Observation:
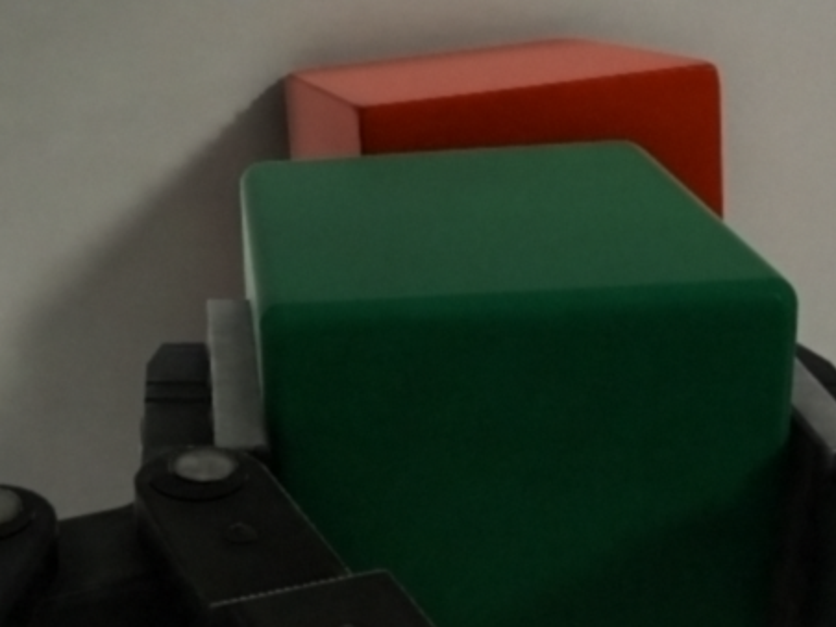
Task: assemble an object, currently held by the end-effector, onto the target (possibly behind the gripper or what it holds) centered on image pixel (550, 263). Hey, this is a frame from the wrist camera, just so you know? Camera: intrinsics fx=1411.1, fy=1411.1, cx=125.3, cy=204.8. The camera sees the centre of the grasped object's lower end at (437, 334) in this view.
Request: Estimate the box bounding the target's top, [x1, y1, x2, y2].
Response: [357, 61, 731, 459]
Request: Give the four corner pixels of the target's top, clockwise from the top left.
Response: (357, 105), (723, 61), (731, 411), (383, 459)
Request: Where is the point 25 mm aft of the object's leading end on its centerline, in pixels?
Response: (474, 422)
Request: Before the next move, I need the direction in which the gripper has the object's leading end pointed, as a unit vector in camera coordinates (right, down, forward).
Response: [0.05, -0.31, 0.95]
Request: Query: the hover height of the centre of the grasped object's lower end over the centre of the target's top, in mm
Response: 6.0
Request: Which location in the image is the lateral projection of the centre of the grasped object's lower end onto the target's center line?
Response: (568, 274)
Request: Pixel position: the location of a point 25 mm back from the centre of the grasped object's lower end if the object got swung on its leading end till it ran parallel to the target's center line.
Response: (504, 397)
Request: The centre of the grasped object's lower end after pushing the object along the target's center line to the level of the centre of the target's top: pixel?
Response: (424, 321)
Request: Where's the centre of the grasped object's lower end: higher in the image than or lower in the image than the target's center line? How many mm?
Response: 7.6 mm lower
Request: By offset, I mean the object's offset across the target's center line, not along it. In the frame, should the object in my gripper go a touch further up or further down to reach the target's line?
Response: up
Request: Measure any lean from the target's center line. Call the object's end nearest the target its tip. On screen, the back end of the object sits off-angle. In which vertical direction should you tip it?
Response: Up
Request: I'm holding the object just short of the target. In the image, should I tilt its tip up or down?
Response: Down
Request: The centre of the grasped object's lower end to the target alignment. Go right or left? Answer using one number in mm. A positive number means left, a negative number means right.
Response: -17.0
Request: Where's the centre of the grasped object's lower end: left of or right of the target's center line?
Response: Left
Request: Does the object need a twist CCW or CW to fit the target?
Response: It needs a 2° twist CCW.
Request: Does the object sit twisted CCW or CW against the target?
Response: It sits twisted 2° CW.
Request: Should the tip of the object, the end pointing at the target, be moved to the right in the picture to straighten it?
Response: No
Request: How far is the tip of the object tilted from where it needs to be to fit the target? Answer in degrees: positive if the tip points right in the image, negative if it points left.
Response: +7°
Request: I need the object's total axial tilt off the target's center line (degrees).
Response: 10
